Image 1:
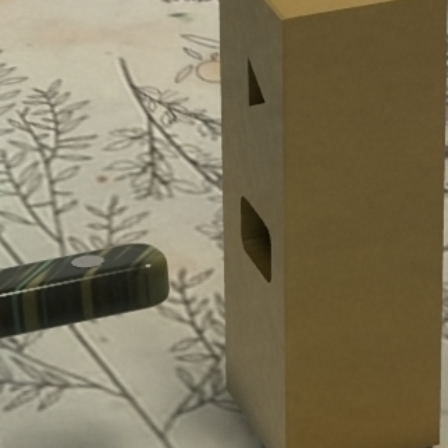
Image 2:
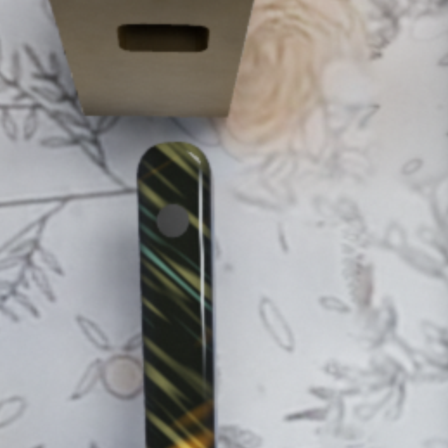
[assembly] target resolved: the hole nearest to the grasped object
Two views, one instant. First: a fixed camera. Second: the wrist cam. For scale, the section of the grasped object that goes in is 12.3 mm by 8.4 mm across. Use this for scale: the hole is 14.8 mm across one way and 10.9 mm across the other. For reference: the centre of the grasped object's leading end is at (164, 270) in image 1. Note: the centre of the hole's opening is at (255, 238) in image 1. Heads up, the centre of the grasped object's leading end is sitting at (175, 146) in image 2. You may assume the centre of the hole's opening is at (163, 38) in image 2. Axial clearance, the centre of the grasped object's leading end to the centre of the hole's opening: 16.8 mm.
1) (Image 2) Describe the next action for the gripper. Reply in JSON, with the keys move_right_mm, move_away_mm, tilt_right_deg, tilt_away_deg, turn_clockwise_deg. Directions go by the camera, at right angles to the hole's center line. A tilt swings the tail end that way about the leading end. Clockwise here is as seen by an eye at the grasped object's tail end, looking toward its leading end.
{"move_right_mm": -1.7, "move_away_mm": -1.6, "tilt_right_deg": -1, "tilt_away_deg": 0, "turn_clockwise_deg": 10}
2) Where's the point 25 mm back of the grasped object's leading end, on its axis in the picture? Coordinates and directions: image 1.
(20, 299)
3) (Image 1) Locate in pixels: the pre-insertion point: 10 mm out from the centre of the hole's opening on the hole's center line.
(199, 249)
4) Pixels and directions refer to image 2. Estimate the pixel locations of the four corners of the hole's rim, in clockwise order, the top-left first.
(115, 23), (210, 25), (207, 52), (119, 51)
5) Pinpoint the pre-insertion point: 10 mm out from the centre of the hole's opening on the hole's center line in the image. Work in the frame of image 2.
(164, 101)
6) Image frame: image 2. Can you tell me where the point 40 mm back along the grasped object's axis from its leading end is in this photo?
(180, 386)
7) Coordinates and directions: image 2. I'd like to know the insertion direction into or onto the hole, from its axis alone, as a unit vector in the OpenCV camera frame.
[-0.01, -1.00, -0.07]
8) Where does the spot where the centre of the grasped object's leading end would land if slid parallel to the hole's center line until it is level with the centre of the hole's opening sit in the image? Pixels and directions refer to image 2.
(174, 42)
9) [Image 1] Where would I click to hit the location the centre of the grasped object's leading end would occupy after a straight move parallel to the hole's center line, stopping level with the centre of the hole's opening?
(259, 251)
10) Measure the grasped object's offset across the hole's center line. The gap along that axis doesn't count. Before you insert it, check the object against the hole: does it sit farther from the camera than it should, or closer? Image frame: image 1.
Closer
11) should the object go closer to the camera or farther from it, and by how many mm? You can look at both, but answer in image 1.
farther from the camera, 0.7 mm
